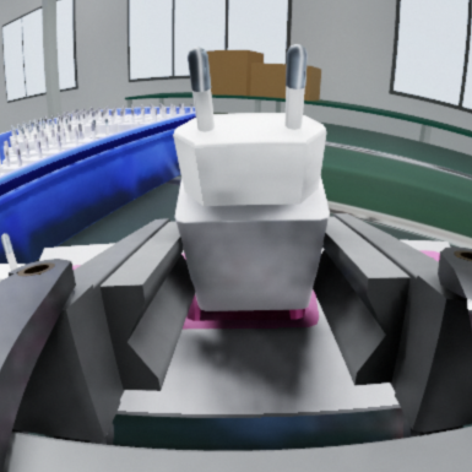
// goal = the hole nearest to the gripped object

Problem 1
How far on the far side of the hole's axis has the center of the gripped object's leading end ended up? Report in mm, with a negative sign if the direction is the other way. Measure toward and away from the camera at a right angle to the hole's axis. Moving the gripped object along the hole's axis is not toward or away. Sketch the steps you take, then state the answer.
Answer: Leading end at [253, 280], hole at [244, 285]
Gap along the axis ≈ 6.8 mm
Pushed straight in, it lands at [253, 292]
Its miss has a component of 6.3 px nearer to the camera
Scale that way ≈ 2.19 px/mm
Offset = 6.3 / 2.19 = 2.9 mm
=> -2.9
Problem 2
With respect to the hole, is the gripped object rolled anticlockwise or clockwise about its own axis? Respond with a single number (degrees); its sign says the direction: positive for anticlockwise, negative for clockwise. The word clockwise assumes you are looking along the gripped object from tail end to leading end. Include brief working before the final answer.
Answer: Across its leading end, its midline runs from [200, 281] to [306, 279]
Matched to the hole, that would run from [200, 282] to [306, 279]
So it's rolled about 1° clockwise
=> -1
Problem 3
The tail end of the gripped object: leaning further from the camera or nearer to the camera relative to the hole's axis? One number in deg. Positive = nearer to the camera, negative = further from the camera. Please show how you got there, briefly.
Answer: If it were straight, the gripped object would be seen about 38° from end-on
It's seen about 35° from end-on
Its tail end leans 38 - 35 = 3° nearer to the camera, so its leading end points further from the camera
=> 3
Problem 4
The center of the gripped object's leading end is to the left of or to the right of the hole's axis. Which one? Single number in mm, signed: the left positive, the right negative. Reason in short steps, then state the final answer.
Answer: Leading end at [253, 280], hole at [244, 285]
Gap along the axis ≈ 6.8 mm
Pushed straight in, it lands at [253, 292]
Its miss has a component of 8.3 px to the right
Scale that way ≈ 2.72 px/mm
Offset = 8.3 / 2.72 = 3.1 mm
=> -3.1
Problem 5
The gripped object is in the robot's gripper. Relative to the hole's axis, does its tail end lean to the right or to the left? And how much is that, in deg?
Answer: left, 1 degree
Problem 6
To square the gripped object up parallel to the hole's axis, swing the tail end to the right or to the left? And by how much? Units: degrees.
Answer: right, 1 degree
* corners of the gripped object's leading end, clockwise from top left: [202, 254], [303, 252], [310, 310], [197, 312]
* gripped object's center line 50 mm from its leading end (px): [250, 162]
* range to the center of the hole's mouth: 13.0 cm
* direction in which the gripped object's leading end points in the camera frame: [0.05, 0.54, 0.84]
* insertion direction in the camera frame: [0.02, 0.58, 0.81]
